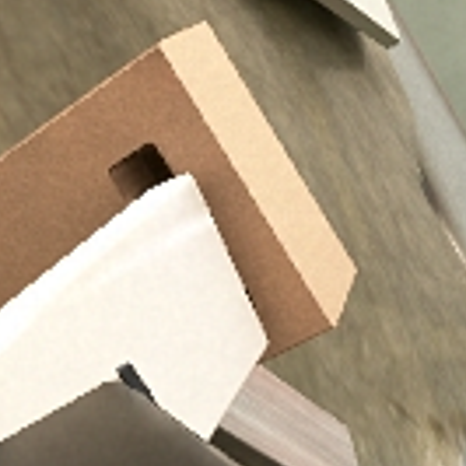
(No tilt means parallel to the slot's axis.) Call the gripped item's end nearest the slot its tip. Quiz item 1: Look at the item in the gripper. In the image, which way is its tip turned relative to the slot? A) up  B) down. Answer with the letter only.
A
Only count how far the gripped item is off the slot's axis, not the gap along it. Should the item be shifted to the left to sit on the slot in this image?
Yes
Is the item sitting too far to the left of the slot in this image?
No
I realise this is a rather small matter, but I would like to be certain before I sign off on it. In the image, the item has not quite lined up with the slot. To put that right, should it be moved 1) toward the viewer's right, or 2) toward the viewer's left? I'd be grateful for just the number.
2
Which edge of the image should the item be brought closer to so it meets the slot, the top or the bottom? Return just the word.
top
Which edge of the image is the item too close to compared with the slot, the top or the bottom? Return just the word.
bottom
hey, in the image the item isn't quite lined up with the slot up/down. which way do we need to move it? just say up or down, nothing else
up
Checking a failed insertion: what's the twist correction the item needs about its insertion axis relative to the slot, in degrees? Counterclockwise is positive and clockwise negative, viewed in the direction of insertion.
8°
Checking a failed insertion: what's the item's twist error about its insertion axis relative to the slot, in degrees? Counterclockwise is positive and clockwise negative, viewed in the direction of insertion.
-8°
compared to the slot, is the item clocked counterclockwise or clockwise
clockwise
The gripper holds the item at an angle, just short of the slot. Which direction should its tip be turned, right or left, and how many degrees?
Left, 3 degrees
